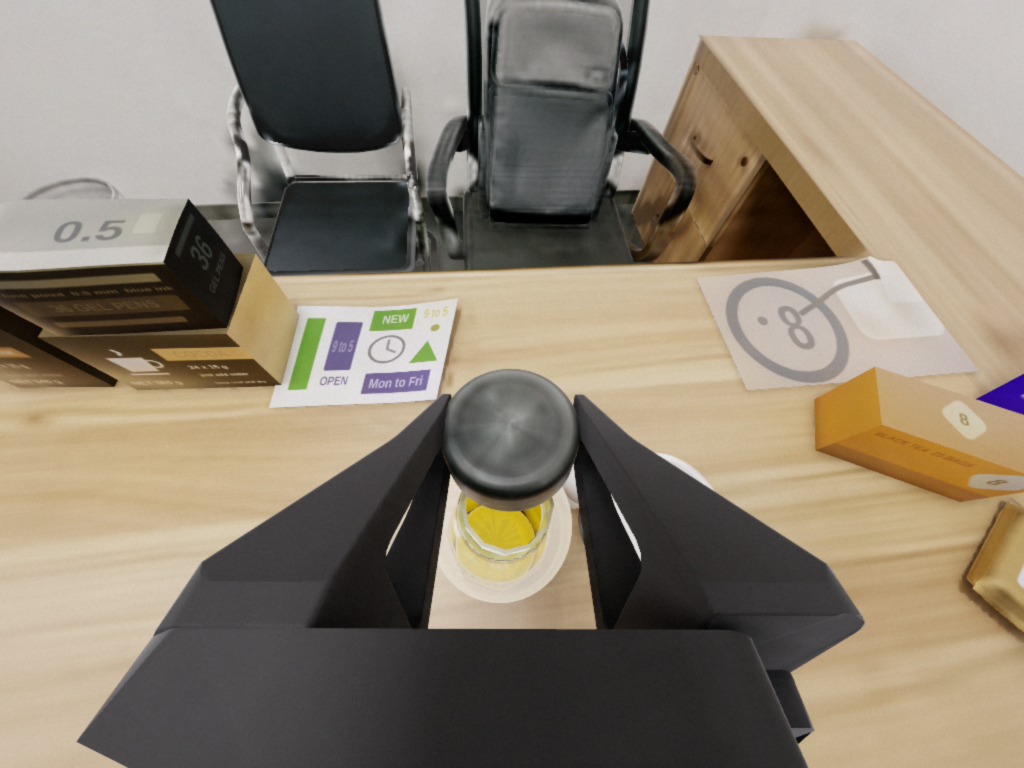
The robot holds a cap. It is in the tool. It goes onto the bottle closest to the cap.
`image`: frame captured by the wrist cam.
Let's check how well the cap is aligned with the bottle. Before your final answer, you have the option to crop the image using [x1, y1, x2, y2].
[330, 350, 630, 650]
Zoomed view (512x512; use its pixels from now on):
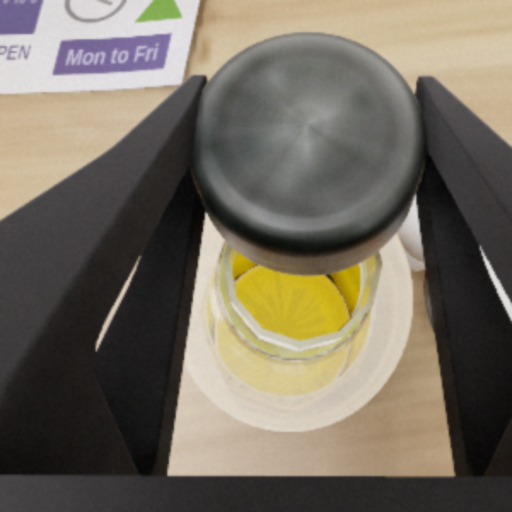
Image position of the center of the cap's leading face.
(307, 164)
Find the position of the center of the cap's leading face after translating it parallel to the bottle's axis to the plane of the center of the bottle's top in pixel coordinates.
(300, 203)
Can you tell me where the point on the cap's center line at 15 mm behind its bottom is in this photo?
(307, 131)
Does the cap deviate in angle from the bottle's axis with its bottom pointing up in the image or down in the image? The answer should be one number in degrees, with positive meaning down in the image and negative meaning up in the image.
4
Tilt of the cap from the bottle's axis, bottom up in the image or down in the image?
Down
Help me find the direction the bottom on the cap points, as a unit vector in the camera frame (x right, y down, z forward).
[0.01, 0.52, 0.85]
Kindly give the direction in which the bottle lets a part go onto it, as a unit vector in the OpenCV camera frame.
[-0.06, 0.47, 0.88]
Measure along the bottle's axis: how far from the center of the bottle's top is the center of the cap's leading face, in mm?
Hard to tell when looking along the axis: roughly 18 to 34 mm. A look from the side would settle it.
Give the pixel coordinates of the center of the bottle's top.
(302, 260)
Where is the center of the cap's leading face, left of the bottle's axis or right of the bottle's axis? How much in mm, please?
Left, 1 mm
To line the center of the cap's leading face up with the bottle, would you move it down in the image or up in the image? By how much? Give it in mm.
Down, 13 mm
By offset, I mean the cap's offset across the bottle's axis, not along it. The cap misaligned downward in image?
No
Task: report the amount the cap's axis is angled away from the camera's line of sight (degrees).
22 deg
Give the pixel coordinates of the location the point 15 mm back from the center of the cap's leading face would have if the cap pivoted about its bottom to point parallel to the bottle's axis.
(312, 137)
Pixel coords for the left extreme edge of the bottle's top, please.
(222, 259)
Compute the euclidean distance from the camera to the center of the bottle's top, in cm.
14.7 cm
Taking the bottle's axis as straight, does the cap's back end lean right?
No
